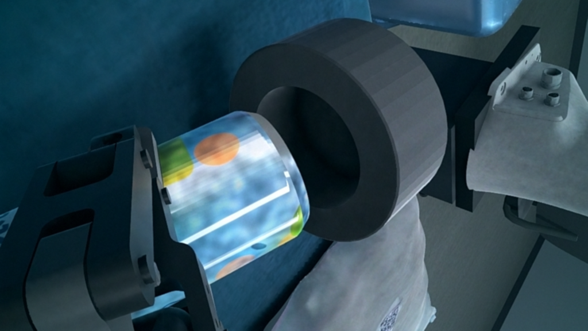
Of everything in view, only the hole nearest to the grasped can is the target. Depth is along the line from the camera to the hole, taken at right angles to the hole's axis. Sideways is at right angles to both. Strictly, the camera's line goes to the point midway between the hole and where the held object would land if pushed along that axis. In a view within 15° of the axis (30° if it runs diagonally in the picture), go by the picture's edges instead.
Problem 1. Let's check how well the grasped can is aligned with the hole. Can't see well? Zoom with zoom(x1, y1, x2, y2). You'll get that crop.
zoom(120, 0, 440, 320)
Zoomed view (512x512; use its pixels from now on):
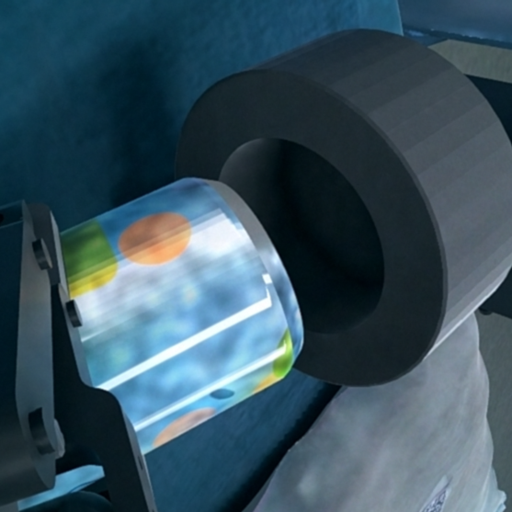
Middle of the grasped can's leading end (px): (253, 268)
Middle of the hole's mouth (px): (294, 240)
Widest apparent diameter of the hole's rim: 215 px
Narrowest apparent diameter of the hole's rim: 142 px
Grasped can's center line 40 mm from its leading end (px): (106, 341)
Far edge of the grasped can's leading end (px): (235, 285)
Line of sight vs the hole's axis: 49°
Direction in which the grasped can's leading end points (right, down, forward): [0.85, -0.43, 0.30]
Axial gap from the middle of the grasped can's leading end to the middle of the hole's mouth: 23 mm
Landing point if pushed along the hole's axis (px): (311, 230)
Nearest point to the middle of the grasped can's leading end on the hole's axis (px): (237, 277)
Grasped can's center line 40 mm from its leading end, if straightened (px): (132, 348)
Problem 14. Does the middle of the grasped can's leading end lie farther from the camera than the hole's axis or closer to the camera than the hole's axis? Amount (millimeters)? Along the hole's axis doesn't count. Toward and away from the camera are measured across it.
Closer, 8 mm
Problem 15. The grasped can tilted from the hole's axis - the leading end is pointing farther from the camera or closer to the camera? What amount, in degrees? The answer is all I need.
Closer, 22°
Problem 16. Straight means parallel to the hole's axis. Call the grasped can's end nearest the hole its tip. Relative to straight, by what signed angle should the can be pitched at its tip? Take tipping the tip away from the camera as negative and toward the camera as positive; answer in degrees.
-22°
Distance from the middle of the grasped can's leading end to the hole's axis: 8 mm
